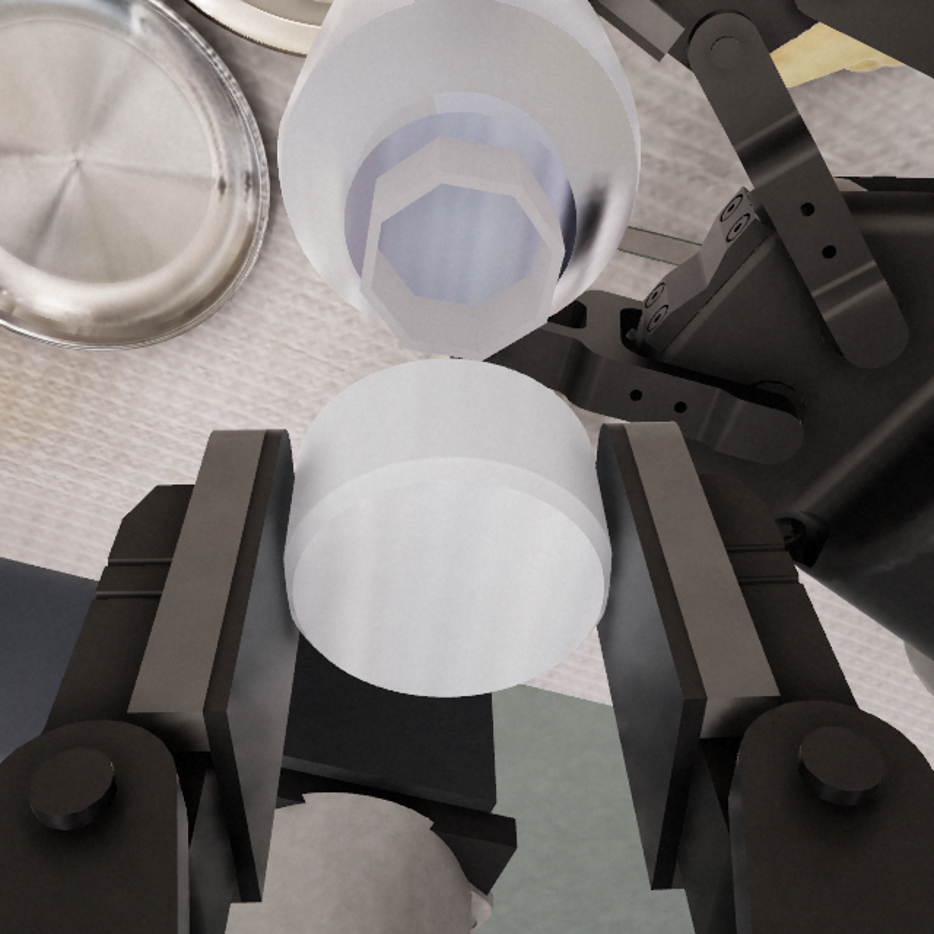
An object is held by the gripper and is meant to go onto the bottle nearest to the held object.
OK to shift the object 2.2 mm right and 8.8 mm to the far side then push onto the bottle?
Not yet. That move goes the wrong way. Swing the object's rear end 4 degrees to the near side, pivoting on its leading end. Move the object 2.2 mm right and 8.8 mm to the near side. Then push it straight on.
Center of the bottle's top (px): (461, 272)
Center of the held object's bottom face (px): (446, 482)
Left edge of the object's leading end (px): (296, 486)
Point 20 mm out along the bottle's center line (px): (464, 351)
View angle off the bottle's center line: 25 degrees
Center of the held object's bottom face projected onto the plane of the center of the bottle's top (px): (445, 334)
